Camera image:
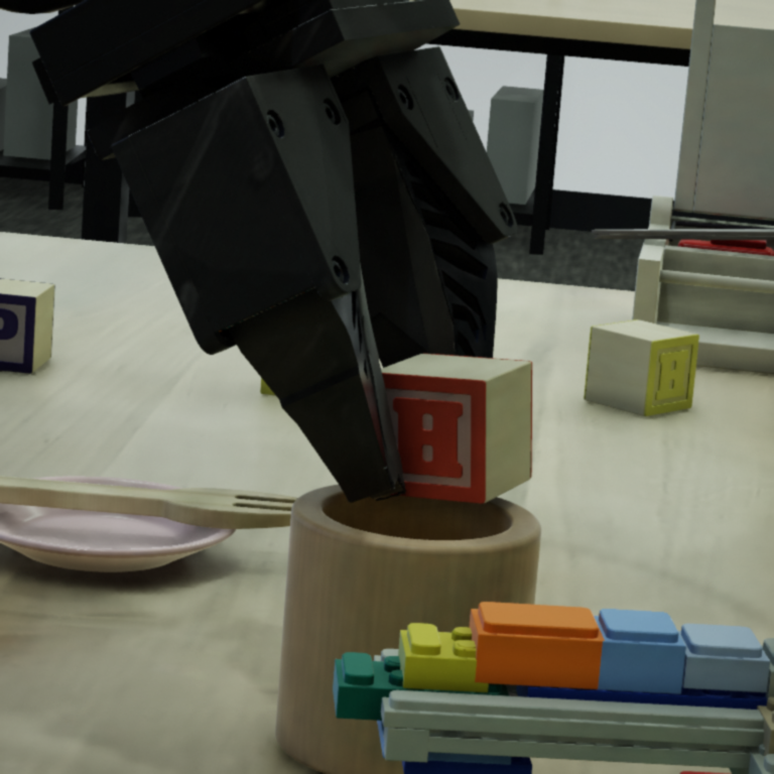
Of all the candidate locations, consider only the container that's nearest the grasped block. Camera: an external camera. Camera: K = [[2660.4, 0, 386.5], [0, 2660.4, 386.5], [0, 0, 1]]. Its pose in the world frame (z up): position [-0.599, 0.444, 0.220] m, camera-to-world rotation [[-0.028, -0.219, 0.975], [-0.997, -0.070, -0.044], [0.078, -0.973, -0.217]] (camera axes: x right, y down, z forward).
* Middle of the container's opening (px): (417, 512)
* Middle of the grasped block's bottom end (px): (452, 486)
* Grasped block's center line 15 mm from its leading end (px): (452, 424)
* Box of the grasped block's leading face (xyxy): [370, 468, 531, 504]
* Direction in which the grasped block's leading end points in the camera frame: [0.00, 0.98, 0.18]
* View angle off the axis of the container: 74.8°
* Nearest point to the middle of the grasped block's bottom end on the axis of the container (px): (418, 500)
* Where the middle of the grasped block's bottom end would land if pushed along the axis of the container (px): (451, 498)

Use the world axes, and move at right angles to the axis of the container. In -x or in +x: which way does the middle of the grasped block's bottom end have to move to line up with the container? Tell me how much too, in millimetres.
15.1 mm -x

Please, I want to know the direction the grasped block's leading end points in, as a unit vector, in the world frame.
[-0.04, -0.08, -1.00]

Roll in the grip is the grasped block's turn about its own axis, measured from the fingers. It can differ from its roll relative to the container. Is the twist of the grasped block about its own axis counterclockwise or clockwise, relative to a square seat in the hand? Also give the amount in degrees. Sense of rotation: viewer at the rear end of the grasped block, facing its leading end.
1.5° clockwise

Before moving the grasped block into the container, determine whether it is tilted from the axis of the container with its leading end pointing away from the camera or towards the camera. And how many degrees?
2.2° towards

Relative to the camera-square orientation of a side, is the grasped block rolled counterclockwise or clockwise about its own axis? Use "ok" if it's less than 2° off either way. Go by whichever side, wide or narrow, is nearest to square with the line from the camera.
Clockwise

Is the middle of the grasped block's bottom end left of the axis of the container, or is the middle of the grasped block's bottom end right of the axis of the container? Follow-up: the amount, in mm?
7.7 mm right

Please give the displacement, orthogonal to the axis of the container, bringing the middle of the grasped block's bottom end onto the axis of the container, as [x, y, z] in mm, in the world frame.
[-15.1, 8.8, 0.0]

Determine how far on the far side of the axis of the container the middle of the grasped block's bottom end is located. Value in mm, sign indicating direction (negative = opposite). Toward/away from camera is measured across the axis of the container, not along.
+15.7

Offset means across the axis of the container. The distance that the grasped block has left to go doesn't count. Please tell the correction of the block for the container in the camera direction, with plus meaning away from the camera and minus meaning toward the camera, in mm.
-15.7 mm

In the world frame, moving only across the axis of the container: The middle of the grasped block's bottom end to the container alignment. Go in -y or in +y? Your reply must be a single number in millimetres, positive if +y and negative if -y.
+8.8

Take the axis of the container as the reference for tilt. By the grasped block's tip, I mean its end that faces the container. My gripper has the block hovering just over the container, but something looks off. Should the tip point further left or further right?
Further left.

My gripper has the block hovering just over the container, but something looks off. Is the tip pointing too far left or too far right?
Too far right.

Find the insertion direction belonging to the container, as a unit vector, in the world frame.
[0.00, 0.00, -1.00]
